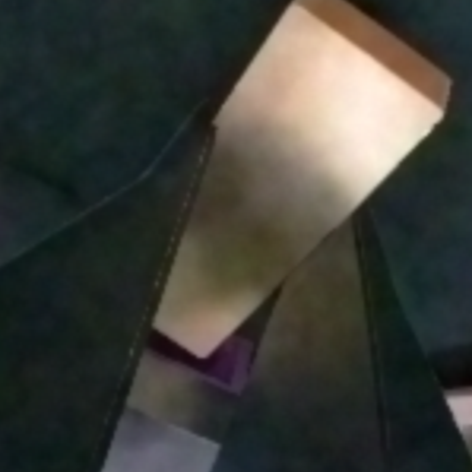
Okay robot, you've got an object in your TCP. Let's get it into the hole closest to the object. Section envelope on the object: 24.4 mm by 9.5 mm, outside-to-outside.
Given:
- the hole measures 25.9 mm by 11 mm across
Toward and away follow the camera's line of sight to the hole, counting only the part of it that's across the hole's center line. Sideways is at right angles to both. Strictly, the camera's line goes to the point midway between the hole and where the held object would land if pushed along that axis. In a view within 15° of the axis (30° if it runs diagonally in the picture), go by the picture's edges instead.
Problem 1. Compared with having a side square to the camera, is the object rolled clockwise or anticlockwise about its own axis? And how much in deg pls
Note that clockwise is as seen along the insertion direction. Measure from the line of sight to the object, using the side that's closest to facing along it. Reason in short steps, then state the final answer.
Across its leading end, its midline runs from (112, 276) to (211, 343)
Square to the camera, that would run from (115, 272) to (208, 348)
So it's rolled about 7° anticlockwise
=> anticlockwise, 7°
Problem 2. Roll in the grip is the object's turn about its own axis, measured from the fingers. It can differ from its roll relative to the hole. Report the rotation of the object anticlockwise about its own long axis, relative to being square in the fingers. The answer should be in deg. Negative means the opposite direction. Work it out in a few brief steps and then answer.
Across its leading end, its midline runs from (112, 276) to (211, 343)
Square in the fingers, that would run from (107, 284) to (214, 334)
So it's rolled about 11° clockwise
=> -11
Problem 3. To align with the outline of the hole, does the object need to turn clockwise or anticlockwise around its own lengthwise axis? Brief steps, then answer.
Across its leading end, its midline runs from (112, 276) to (211, 343)
Matched to the hole, that would run from (107, 285) to (214, 334)
So it's rolled about 11° clockwise
=> anticlockwise
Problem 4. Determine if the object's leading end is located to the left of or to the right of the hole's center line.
left
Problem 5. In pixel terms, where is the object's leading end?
(161, 310)
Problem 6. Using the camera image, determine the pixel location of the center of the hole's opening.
(181, 338)
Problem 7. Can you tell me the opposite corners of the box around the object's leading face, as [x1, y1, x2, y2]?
[101, 261, 219, 360]
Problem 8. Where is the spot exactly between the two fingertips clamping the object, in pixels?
(271, 169)
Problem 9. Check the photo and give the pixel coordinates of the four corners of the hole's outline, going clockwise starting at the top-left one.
(131, 290), (240, 342), (230, 386), (116, 333)
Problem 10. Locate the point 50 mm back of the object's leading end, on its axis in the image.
(286, 157)
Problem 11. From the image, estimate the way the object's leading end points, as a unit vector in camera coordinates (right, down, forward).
[-0.36, 0.51, 0.78]
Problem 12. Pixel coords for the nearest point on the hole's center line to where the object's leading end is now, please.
(182, 336)
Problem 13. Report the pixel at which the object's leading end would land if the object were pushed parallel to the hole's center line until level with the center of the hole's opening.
(160, 311)
